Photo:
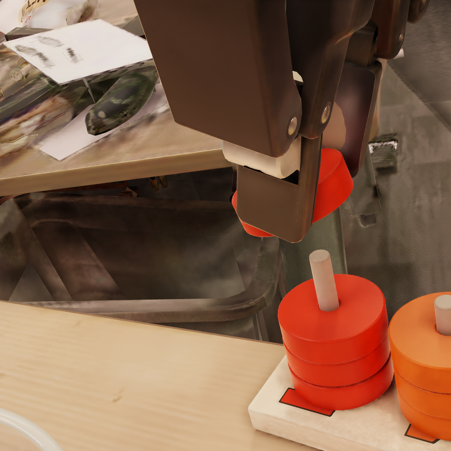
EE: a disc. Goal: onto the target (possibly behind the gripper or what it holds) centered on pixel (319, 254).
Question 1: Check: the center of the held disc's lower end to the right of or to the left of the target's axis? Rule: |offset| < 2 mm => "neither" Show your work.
Lower end at (298,205), target at (319,254)
Gap along the axis ≈ 20.6 mm
Pushed straight on, it lands at (309,258)
Its miss has a component of 10.3 px to the left
Scale that way ≈ 3.07 px/mm
Offset = 10.3 / 3.07 = 3.4 mm
Answer: Left
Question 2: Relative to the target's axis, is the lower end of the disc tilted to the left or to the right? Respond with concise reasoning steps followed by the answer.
Lower end at (298,205)
10 mm back along its center line: (285,177)
If it were straight, that would be at (292,177)
The difference has a component of 6.7 px to the left
At about 3.28 px/mm, that's 6.7 / 3.28 = 2.0 mm
Its top leans asin(2.0 / 10) = 12° that way, so its lower end points to the right
Answer: Right
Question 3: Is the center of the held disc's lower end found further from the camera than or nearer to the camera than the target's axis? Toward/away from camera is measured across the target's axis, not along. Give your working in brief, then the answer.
Lower end at (298,205), target at (319,254)
Gap along the axis ≈ 20.6 mm
Pushed straight on, it lands at (309,258)
Its miss has a component of 2.3 px nearer to the camera
Scale that way ≈ 1.69 px/mm
Offset = 2.3 / 1.69 = 1.4 mm
Answer: Nearer
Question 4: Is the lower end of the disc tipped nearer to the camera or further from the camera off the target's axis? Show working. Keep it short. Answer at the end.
If it were straight, the disc would be seen about 61° from end-on
It's seen about 68° from end-on
Its top leans 68 - 61 = 7° further from the camera, so its lower end points nearer to the camera
Answer: Nearer
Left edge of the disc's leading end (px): (244,227)
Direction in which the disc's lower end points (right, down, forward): [0.42, 0.84, 0.35]
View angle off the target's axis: 56 deg
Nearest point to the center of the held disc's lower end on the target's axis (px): (308,200)
